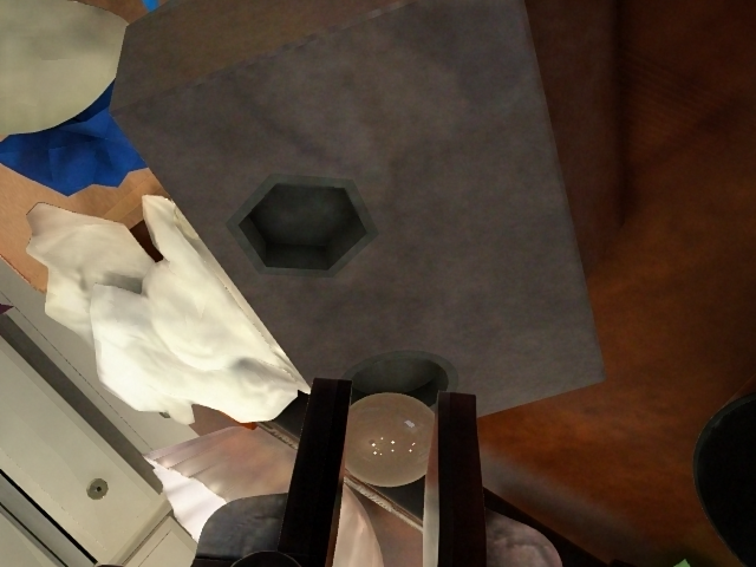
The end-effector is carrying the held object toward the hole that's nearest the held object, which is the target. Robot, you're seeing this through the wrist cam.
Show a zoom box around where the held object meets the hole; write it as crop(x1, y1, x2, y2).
crop(240, 240, 510, 510)
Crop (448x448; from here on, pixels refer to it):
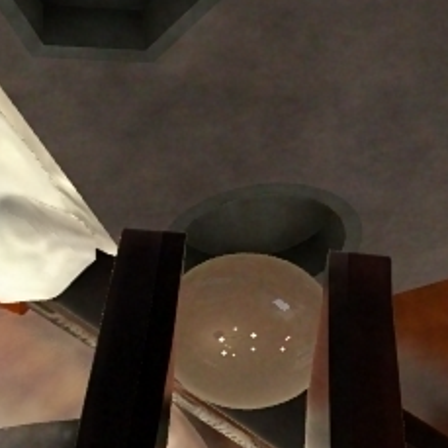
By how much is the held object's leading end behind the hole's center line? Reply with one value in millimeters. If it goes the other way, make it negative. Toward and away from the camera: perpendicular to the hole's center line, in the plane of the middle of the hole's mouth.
-9.0
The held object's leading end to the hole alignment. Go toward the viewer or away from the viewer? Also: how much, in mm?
Away, 9.0 mm
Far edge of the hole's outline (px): (267, 294)
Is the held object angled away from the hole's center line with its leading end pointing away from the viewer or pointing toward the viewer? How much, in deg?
Away, 17°
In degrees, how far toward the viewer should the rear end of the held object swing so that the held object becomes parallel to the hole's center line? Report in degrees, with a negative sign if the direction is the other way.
-17
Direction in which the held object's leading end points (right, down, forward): [0.05, -0.51, 0.86]
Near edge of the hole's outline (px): (252, 194)
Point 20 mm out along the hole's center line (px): (283, 387)
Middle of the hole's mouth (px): (260, 246)
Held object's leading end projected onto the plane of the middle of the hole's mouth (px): (233, 207)
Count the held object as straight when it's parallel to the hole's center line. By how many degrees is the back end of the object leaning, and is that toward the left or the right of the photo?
7°, toward the left.
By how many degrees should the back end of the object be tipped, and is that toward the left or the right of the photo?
7°, toward the right.
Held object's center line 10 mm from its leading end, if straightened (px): (259, 384)
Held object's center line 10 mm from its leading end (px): (244, 369)
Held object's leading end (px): (248, 306)
